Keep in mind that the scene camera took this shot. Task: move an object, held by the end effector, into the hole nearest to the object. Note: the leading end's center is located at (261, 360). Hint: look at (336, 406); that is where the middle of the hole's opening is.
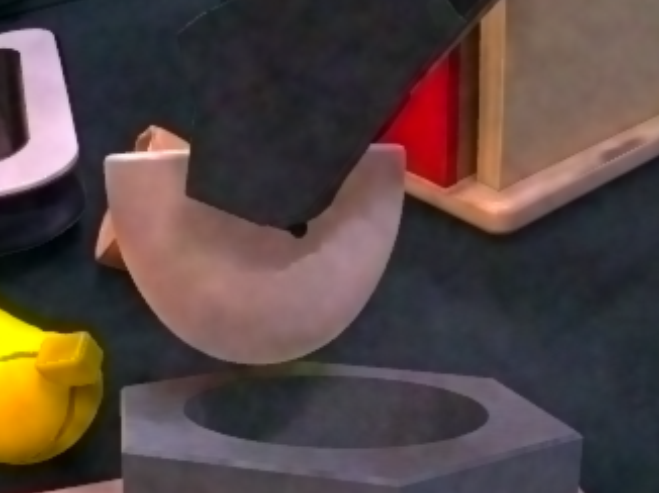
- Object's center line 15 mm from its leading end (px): (258, 251)
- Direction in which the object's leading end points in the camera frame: [0.03, 0.95, 0.32]
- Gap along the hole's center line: 4.3 mm
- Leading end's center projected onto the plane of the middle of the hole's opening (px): (261, 391)
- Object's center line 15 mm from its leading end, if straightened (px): (262, 251)
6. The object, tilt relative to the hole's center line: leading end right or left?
Right
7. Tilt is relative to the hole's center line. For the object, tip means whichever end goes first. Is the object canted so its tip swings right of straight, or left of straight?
Right
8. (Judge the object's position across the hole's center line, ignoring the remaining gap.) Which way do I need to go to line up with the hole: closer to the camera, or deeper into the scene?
Closer to the camera.
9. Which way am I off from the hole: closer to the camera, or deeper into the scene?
Deeper into the scene.
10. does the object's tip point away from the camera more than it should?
yes
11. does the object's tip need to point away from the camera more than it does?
no
